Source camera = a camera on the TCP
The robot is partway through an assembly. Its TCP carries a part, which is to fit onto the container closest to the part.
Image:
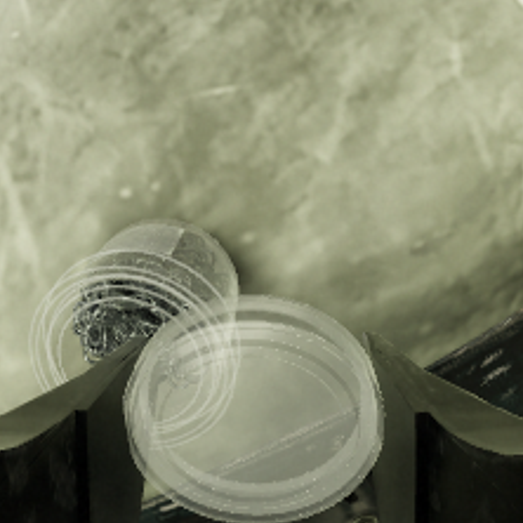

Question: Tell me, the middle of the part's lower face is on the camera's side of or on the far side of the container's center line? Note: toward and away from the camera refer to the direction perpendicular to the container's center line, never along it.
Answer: camera's side
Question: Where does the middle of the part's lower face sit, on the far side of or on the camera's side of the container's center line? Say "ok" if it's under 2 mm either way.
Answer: camera's side
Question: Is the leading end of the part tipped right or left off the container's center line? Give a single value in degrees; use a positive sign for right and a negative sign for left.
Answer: 0
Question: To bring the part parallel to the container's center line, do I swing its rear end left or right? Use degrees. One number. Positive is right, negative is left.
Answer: 0
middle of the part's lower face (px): [254, 406]
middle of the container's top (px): [127, 367]
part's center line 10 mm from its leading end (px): [252, 432]
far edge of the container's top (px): [114, 432]
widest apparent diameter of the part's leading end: 245 px
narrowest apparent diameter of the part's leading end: 199 px
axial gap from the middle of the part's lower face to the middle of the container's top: 17 mm
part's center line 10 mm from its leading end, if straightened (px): [251, 432]
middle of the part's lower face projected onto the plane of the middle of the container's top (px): [257, 368]
